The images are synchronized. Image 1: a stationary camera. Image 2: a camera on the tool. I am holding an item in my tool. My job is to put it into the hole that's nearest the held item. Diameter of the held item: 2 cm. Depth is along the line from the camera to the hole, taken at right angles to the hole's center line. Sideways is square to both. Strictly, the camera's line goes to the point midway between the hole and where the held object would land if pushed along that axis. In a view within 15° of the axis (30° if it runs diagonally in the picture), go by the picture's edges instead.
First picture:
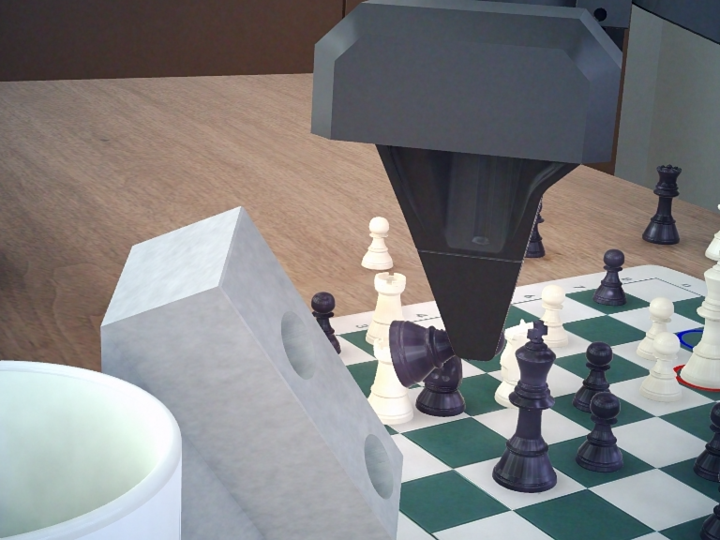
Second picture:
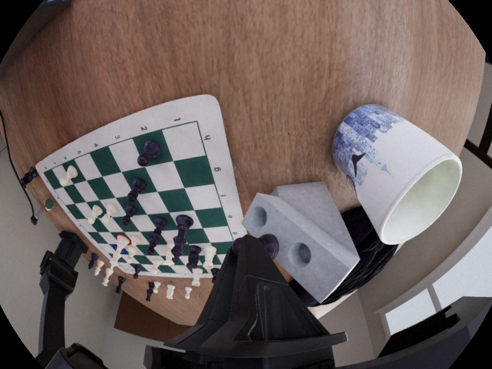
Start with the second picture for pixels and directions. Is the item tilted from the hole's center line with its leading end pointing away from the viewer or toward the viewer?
toward
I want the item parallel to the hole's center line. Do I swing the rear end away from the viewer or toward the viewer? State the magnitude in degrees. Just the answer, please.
2° toward
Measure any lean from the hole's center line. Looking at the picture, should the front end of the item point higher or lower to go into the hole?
higher
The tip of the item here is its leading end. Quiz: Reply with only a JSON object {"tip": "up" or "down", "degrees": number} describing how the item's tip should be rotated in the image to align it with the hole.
{"tip": "up", "degrees": 5}
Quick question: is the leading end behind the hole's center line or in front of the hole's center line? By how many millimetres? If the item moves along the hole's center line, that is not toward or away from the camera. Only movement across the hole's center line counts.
8.5 mm behind
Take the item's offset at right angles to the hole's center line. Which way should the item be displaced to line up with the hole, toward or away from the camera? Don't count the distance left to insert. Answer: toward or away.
toward
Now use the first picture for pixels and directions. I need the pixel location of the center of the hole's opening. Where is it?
[298, 345]
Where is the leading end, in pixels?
[400, 354]
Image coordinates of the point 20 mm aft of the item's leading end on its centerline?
[465, 341]
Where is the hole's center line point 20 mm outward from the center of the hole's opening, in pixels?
[359, 325]
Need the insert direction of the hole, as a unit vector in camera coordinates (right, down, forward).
[-0.89, 0.30, 0.33]
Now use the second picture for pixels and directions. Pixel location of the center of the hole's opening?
[299, 255]
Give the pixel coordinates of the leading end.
[268, 247]
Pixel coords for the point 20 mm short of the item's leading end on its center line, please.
[248, 247]
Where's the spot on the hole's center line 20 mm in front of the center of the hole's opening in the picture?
[285, 258]
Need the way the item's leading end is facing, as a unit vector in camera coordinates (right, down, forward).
[0.74, 0.24, 0.63]
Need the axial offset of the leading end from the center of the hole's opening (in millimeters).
26.5
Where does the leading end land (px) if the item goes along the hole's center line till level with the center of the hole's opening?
[287, 244]
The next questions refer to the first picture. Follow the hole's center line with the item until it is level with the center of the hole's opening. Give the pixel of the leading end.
[320, 378]
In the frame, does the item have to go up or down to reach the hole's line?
It has to go up in the frame.
